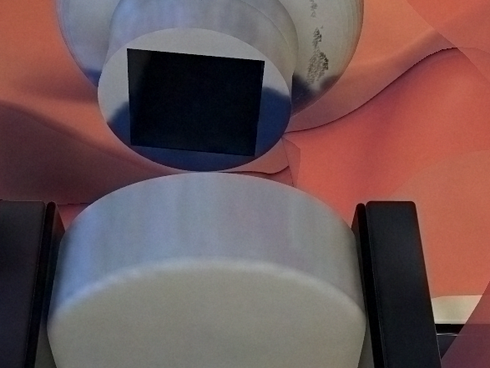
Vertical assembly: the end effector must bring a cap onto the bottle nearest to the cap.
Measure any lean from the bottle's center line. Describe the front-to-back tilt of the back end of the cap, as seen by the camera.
Leaning away from the camera

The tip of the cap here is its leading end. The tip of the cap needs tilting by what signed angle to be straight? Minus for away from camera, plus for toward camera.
-2°

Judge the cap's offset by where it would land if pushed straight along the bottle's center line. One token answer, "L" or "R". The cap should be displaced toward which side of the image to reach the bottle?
L

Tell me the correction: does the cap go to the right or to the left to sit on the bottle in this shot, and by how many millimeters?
To the left, 6 millimeters

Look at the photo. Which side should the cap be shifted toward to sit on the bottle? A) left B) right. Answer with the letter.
A

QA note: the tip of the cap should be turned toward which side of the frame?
Right
